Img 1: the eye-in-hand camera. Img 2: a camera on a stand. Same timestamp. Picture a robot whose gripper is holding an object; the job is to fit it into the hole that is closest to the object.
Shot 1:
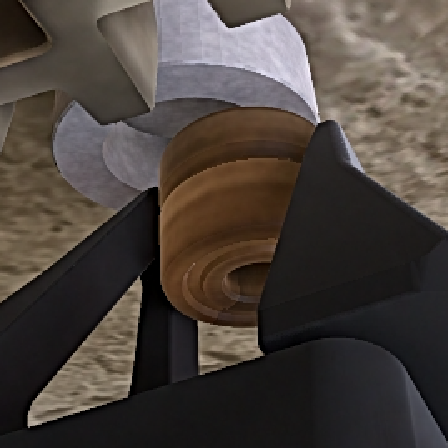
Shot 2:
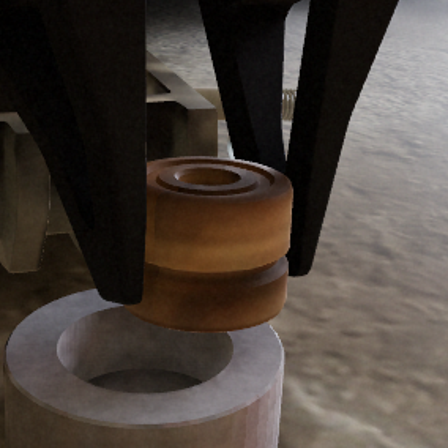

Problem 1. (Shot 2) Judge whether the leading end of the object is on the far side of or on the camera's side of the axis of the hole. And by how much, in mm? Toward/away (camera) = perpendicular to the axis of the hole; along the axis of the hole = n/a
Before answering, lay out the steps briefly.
Shot 2: leading end at (202, 301), hole at (146, 345)
Shot 1: leading end at (245, 160), hole at (188, 150)
Let g be the gap along the axis, d the offset away from shot 2's camera, and s the offset to the right in shot 2
s ≈ 11.0 mm
In shot 2 it looks 8.8 mm out along the axis: 0.87 g + 0.5 d - 0.02 s = 8.8
In shot 1 it looks 2.7 mm out along the axis: 0.82 g - 0.57 d - 0.01 s = 2.7
Solving: g = 7.2 mm, d = 5.5 mm
Answer: Far side, 5.5 mm
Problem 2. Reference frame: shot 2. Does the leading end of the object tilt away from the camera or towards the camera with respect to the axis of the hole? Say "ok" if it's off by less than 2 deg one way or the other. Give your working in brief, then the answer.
If it were straight, the object would be seen about 63° from end-on
It's seen about 67° from end-on
Its back end leans 67 - 63 = 4° away from the camera, so its leading end points towards the camera
Answer: Towards
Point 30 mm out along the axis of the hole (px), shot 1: (196, 290)
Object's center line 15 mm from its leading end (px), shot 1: (253, 226)
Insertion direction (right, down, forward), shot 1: [-0.09, -0.72, 0.68]
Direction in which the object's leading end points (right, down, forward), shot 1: [-0.08, -0.67, 0.74]
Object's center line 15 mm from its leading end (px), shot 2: (205, 230)
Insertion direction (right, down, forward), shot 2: [-0.06, 0.94, 0.33]
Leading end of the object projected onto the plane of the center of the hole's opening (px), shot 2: (201, 333)
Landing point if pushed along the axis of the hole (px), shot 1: (241, 130)
